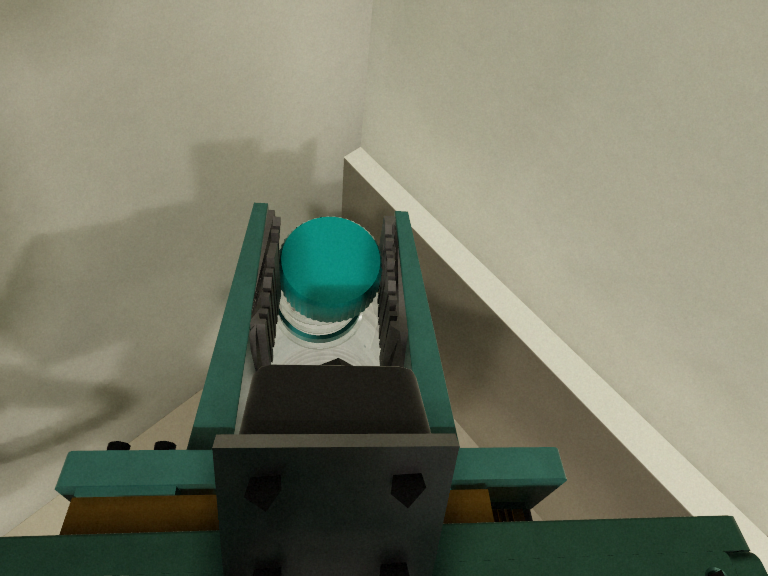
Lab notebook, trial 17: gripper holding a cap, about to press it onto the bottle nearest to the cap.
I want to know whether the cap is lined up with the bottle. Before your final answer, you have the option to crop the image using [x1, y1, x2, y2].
[260, 210, 430, 380]
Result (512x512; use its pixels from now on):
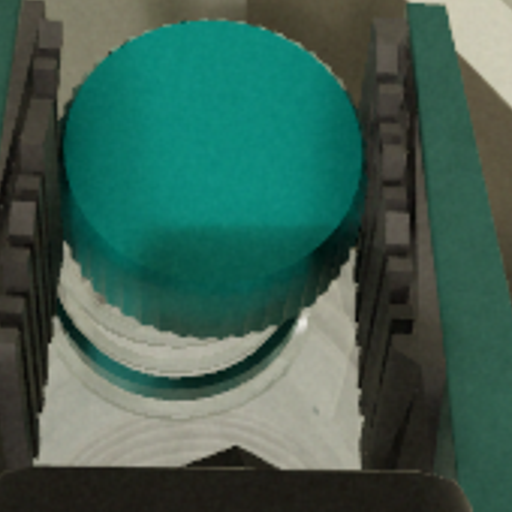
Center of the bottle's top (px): (178, 225)
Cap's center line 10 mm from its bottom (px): (214, 155)
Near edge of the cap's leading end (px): (215, 340)
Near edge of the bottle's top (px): (180, 346)
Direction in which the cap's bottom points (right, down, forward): [-0.13, 0.41, 0.90]
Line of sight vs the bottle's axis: 25.5°
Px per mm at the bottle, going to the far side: 8.2
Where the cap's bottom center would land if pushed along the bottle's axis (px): (211, 225)

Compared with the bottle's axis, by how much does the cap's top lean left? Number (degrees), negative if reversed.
-1.6
